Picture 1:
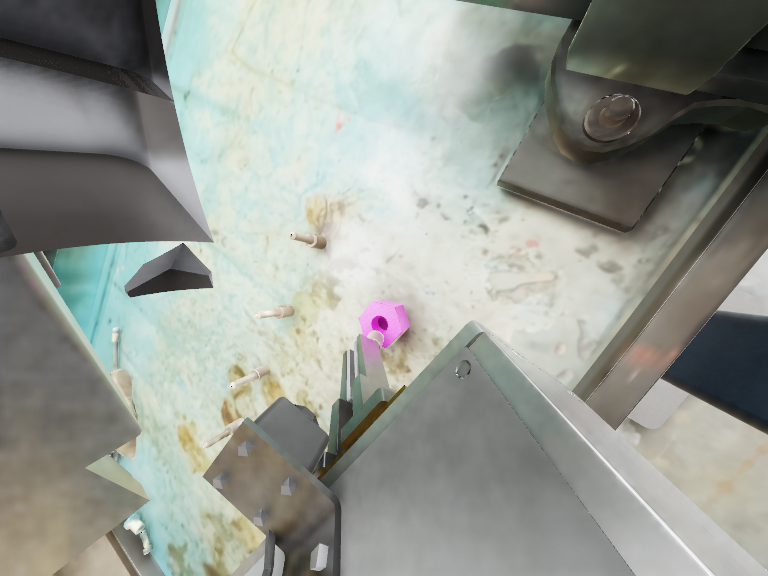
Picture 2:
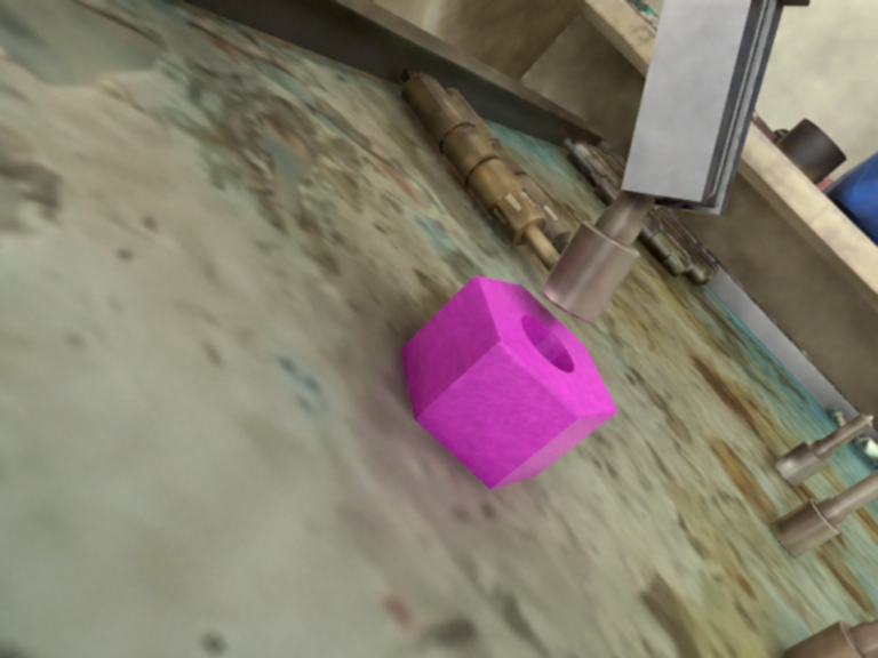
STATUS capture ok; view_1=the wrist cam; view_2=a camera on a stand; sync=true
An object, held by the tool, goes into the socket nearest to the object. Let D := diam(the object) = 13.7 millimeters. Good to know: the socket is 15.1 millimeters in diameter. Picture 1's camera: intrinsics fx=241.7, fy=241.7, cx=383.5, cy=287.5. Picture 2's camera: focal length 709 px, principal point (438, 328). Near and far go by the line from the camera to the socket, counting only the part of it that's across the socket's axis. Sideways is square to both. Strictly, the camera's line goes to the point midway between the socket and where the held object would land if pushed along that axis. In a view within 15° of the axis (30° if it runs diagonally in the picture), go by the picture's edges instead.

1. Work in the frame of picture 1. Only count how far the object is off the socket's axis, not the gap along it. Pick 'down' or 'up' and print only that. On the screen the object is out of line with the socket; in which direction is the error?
down
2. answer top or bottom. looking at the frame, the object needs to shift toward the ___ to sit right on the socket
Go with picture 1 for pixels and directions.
top
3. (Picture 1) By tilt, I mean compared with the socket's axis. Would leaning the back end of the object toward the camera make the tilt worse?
Yes
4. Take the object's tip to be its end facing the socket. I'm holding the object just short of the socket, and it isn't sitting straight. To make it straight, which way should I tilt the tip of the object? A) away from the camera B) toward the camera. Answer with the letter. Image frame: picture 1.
B
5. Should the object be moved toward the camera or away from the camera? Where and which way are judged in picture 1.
toward the camera
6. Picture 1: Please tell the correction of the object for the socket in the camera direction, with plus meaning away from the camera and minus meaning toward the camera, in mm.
-5.9 mm
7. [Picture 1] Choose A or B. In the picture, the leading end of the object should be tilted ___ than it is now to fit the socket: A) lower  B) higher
A
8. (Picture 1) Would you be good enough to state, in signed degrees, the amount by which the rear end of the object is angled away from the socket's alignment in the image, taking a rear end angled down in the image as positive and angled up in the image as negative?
+14°
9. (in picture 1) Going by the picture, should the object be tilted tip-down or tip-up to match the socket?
tip-down
